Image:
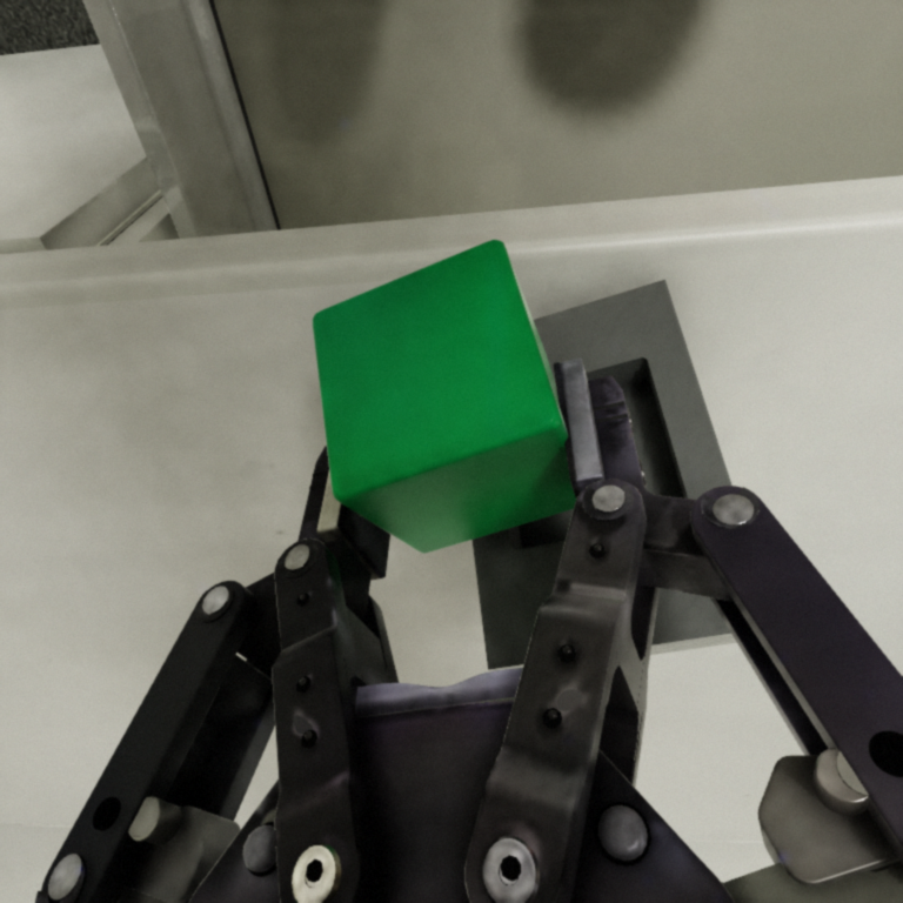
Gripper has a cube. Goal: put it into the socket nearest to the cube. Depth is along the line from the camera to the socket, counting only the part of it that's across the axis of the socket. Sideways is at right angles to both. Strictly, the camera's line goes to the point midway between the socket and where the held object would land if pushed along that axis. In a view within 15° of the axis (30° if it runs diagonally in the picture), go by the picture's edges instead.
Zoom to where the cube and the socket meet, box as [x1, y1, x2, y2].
[230, 200, 750, 720]
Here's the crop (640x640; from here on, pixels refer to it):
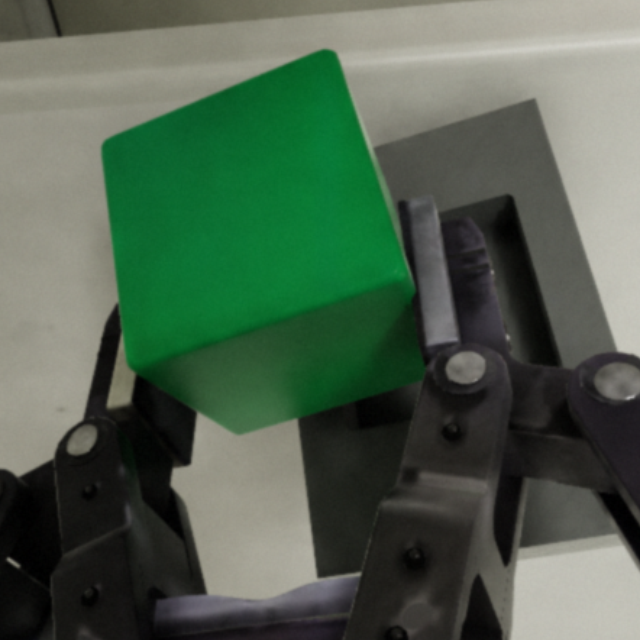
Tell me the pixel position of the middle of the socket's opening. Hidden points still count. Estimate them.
(431, 309)
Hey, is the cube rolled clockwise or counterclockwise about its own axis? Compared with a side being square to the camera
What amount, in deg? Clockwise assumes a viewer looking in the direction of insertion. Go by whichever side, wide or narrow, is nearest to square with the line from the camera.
clockwise, 20.2 degrees
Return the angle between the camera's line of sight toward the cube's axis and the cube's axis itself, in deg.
28.3 degrees
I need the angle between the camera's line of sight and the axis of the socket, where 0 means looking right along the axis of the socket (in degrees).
24.1 degrees
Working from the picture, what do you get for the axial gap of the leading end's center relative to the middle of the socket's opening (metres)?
0.0172 m
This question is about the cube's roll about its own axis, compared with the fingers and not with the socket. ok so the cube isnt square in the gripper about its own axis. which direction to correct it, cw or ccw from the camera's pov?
cw
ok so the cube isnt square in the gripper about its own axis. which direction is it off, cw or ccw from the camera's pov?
ccw
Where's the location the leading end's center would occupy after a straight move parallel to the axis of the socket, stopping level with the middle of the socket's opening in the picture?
(334, 333)
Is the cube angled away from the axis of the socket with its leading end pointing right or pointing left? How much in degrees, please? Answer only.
left, 0.9 degrees
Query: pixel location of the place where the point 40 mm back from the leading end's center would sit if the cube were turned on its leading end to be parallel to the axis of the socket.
(248, 225)
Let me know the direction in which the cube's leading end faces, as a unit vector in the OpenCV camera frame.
[0.33, 0.38, 0.87]
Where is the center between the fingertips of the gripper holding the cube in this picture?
(293, 257)
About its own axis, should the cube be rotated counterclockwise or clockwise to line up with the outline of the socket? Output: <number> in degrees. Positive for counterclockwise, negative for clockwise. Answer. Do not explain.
-5.5
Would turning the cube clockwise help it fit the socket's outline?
Yes.
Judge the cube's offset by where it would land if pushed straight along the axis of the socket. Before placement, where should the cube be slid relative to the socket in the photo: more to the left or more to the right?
It should be slid more to the right.
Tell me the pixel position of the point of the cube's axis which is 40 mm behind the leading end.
(252, 224)
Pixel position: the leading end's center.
(313, 307)
